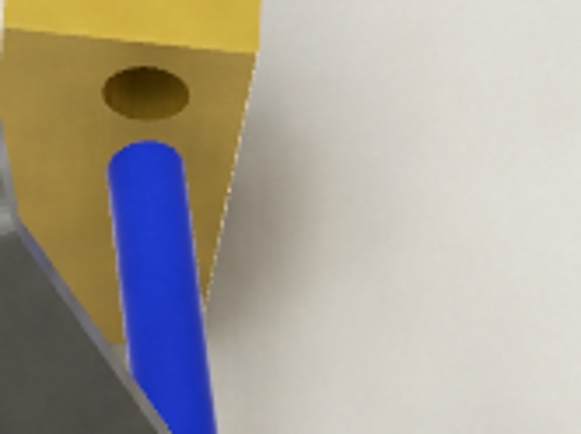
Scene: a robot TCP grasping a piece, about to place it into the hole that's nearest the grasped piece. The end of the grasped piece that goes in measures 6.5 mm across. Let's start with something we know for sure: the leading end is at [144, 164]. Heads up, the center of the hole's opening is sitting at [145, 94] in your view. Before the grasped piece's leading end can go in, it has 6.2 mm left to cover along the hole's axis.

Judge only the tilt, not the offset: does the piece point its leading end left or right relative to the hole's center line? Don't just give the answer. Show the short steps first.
Leading end at [144, 164]
20 mm back along its center line: [167, 353]
If it were straight, that would be at [134, 358]
The difference has a component of 33.1 px right
At about 12.25 px/mm, that's 33.1 / 12.25 = 2.7 mm
Its back end leans asin(2.7 / 20) = 8° that way, so its leading end points left
Answer: left
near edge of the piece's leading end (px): [146, 138]
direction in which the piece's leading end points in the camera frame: [-0.10, -0.76, 0.64]
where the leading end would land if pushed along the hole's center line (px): [148, 105]
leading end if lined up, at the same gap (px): [142, 152]
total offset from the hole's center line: 1.6 mm
